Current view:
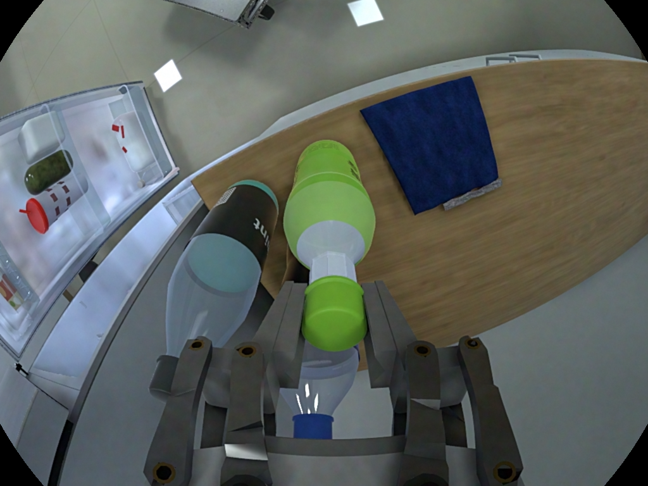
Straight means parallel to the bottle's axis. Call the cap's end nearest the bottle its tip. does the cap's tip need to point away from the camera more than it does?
no
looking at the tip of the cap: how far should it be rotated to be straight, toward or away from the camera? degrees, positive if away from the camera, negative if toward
-10°
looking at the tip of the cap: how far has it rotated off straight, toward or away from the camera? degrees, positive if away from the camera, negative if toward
+10°
